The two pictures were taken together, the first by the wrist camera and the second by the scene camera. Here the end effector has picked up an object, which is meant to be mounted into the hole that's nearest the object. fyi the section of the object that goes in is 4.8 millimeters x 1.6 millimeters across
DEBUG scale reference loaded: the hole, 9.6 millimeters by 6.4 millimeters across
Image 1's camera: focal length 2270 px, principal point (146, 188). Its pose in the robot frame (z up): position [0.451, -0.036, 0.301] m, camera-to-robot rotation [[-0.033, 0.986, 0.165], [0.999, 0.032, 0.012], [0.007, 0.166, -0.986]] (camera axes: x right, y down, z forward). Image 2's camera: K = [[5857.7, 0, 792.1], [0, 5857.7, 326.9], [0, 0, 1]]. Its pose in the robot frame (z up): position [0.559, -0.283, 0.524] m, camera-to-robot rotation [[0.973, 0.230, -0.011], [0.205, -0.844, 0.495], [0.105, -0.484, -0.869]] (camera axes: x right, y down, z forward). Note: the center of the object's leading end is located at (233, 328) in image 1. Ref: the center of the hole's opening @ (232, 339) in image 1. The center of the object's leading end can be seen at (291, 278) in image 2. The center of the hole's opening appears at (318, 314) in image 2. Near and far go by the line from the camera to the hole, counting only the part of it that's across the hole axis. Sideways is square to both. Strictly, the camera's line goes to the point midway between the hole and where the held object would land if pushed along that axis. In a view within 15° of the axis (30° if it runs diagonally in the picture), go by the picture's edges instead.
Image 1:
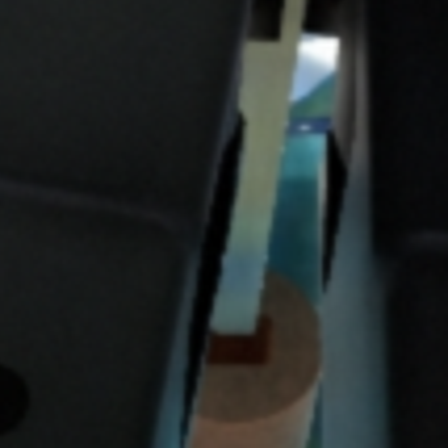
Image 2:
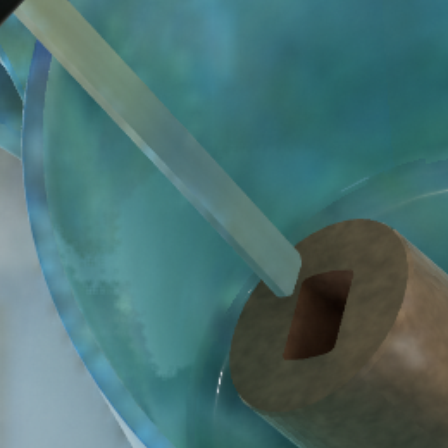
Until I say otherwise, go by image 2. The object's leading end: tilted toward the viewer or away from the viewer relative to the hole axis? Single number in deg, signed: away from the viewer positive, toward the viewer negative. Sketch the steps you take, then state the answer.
If it were straight, the object would be seen about 54° from end-on
It's seen about 46° from end-on
Its tail end leans 54 - 46 = 8° toward the viewer, so its leading end points away from the viewer
Answer: 8
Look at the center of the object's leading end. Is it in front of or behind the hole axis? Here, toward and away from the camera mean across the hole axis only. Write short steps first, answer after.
Image 2: leading end at (291, 278), hole at (318, 314)
Image 1: leading end at (233, 328), hole at (232, 339)
Let g be the gap along the axis, d the offset away from image 2's camera, and s the offset downward in image 2
s ≈ -1.0 mm
In image 2 it looks 4.0 mm out along the axis: 0.8 g + 0.6 d = 4.0
In image 1 it looks 0.0 mm across the axis (right is positive): 0.51 d - 0.86 s = 0.0
Solving: g = 6.3 mm, d = -1.7 mm
Answer: In front
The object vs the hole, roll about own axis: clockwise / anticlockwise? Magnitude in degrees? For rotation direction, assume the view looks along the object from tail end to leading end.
Clockwise, 3 degrees
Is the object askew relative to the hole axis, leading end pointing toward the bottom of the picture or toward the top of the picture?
Down
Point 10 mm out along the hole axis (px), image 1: (237, 296)
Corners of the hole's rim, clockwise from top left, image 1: (189, 315), (273, 315), (275, 365), (190, 364)
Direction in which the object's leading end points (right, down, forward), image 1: [-0.01, 0.39, 0.92]
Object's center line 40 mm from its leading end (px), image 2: (61, 34)
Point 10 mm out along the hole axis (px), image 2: (250, 258)
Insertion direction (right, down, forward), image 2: [0.56, 0.52, 0.65]
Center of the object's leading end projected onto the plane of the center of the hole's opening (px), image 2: (333, 313)
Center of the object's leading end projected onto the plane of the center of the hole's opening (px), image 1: (230, 354)
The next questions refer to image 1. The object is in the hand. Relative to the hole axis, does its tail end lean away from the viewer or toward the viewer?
Toward
